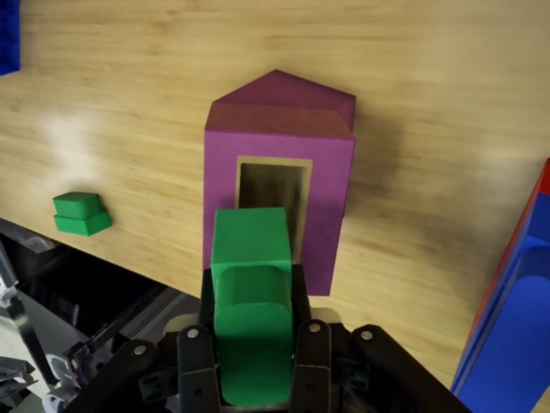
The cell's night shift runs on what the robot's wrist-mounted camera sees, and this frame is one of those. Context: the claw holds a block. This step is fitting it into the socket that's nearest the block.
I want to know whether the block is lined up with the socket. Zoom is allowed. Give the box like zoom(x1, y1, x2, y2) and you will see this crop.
zoom(100, 90, 410, 400)
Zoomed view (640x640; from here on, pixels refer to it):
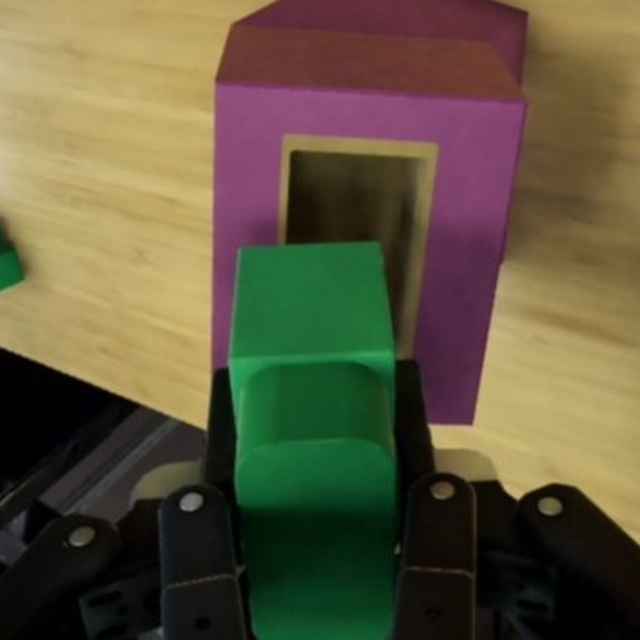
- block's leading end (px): [314, 353]
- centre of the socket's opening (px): [349, 275]
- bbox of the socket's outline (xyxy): [278, 149, 428, 384]
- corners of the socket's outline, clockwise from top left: [290, 149], [428, 157], [400, 384], [278, 379]
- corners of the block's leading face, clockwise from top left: [238, 246], [380, 240], [380, 445], [258, 451]
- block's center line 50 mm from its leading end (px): [319, 522]
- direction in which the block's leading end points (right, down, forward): [-0.06, -0.55, 0.83]
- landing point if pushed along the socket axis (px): [314, 321]
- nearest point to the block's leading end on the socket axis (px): [351, 305]
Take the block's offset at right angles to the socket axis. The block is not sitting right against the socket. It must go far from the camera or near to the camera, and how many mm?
Near to the camera, by 12.8 mm.
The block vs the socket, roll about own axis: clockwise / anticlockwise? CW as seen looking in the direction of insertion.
anticlockwise
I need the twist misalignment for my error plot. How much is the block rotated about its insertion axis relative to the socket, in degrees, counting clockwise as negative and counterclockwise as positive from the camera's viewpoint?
5.7°
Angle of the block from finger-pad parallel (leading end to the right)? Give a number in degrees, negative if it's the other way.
+0.4
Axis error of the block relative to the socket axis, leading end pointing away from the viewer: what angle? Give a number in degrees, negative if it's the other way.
-6.4
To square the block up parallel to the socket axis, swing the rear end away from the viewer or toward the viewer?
toward
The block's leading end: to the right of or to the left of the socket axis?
left
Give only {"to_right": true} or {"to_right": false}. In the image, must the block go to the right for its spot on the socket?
{"to_right": true}
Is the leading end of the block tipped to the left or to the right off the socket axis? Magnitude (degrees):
left, 0.1°
